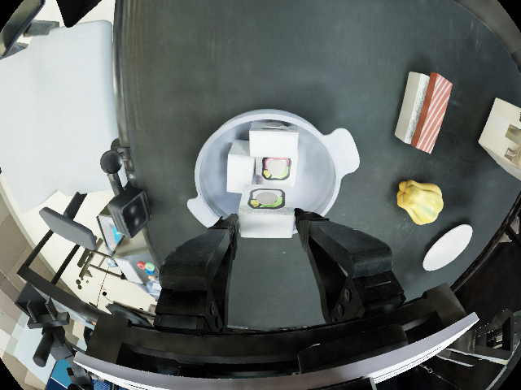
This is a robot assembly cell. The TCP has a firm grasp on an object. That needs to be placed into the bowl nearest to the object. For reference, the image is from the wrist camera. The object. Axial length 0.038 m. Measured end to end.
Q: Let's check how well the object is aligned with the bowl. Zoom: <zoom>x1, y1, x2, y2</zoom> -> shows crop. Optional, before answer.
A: <zoom>100, 30, 370, 300</zoom>
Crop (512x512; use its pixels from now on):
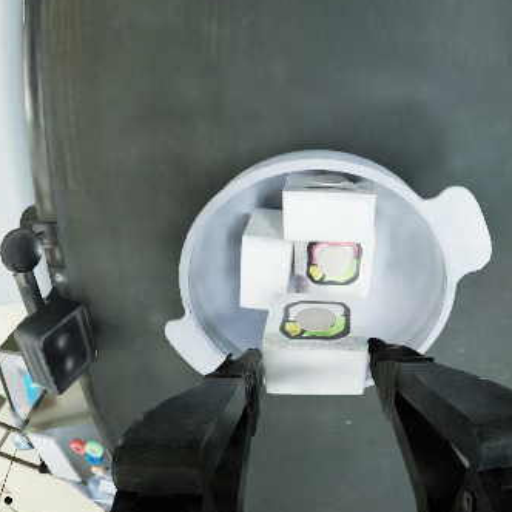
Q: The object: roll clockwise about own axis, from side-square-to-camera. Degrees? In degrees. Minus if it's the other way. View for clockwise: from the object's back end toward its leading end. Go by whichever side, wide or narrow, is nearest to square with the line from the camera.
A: -2
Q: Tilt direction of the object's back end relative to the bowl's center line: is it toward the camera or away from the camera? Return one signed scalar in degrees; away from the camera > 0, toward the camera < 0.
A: -1
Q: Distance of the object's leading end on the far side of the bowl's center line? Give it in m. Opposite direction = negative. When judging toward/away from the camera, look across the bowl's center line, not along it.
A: 0.0079
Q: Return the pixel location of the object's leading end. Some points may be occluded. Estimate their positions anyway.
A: x=316, y=314
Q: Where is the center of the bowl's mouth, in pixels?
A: x=317, y=296
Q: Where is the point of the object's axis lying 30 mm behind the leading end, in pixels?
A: x=315, y=359
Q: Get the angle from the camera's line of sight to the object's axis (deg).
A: 34 deg
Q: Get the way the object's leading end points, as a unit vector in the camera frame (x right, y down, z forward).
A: [0.04, -0.56, 0.83]
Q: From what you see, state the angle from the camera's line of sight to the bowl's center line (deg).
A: 32 deg
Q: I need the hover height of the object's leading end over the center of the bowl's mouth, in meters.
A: 0.0016 m
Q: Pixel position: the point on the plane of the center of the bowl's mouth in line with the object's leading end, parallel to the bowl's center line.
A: x=316, y=312
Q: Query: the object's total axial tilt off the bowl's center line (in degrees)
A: 1 deg
